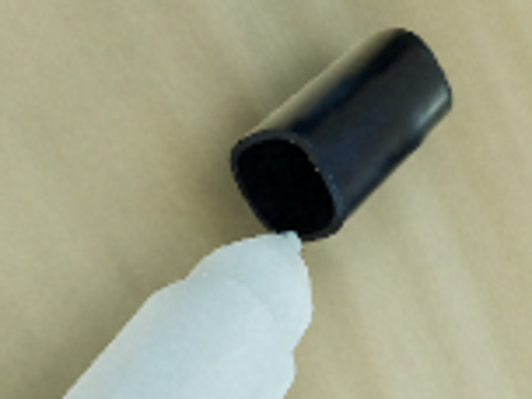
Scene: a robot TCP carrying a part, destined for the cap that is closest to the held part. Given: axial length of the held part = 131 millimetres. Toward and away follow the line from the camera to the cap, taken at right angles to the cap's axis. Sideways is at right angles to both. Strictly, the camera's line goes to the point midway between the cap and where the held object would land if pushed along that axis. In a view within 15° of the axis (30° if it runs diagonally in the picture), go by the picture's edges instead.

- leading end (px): x=291, y=239
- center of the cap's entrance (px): x=284, y=188
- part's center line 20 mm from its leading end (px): x=235, y=318
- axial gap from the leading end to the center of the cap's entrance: 3.5 mm
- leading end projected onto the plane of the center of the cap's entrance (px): x=305, y=225

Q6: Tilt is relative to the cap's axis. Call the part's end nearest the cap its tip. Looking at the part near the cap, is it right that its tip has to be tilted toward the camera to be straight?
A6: Yes

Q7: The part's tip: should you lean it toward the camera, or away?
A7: toward

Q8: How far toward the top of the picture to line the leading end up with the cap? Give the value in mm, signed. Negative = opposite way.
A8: 5.8
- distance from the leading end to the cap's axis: 6.2 mm
